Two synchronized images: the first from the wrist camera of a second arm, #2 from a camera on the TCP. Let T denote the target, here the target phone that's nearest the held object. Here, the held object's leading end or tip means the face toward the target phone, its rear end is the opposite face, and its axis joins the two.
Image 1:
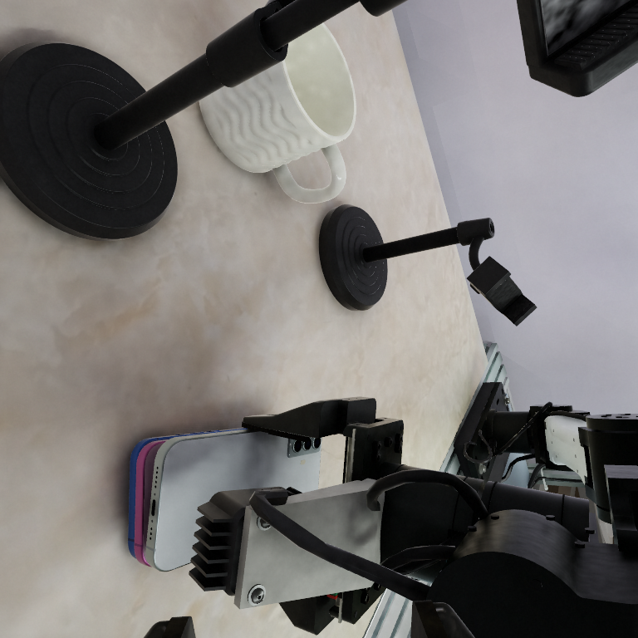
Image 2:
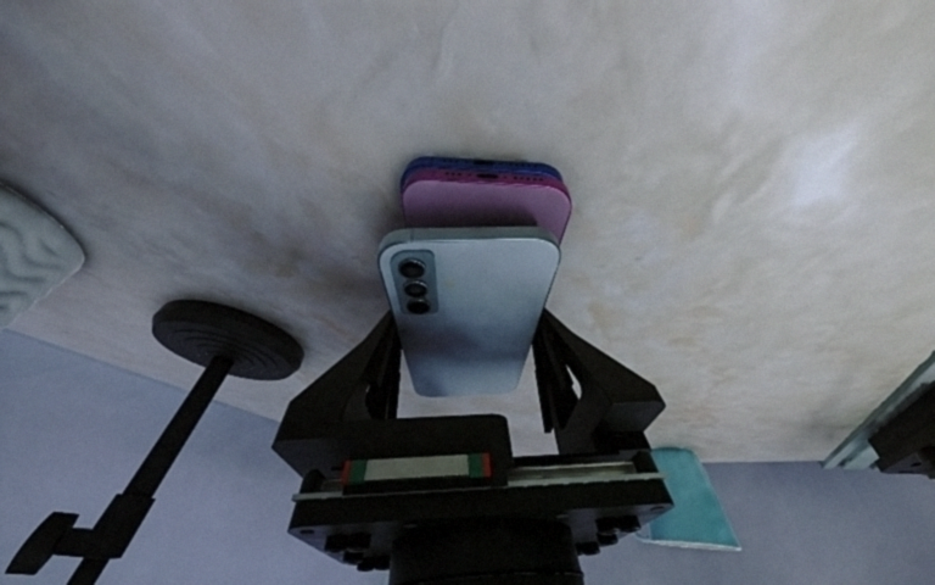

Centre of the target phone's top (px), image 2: (478, 299)
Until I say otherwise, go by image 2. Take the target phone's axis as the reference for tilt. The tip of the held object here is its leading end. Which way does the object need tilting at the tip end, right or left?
Right
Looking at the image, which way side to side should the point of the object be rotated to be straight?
Right
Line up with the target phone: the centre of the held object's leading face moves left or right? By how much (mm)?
Right, 4 mm
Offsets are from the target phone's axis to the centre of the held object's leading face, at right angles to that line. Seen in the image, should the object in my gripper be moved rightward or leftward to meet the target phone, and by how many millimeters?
Rightward, 4 mm
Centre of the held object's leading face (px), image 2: (467, 332)
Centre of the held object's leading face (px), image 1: (245, 482)
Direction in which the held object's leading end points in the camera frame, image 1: [-0.81, -0.02, 0.59]
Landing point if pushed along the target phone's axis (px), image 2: (469, 307)
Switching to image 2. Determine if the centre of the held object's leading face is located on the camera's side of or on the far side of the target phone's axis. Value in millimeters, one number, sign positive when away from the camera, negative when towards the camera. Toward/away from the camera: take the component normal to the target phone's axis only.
8
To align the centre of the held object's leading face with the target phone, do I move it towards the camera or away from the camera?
Towards
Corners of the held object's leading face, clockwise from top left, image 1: (155, 438), (315, 420), (308, 513), (142, 574)
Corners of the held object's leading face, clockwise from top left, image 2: (373, 227), (564, 224), (513, 384), (417, 387)
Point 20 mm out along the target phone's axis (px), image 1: (257, 488)
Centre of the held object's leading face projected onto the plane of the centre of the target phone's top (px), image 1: (227, 480)
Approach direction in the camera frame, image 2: [0.09, -0.77, 0.63]
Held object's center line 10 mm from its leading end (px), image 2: (467, 348)
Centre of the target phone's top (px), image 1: (236, 485)
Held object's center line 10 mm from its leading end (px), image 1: (256, 486)
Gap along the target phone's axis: 17 mm
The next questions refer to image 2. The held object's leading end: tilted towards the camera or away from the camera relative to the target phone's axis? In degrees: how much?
Away, 1 degree
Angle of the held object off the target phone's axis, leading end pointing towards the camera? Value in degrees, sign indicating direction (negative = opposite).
-1
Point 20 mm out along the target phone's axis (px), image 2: (475, 328)
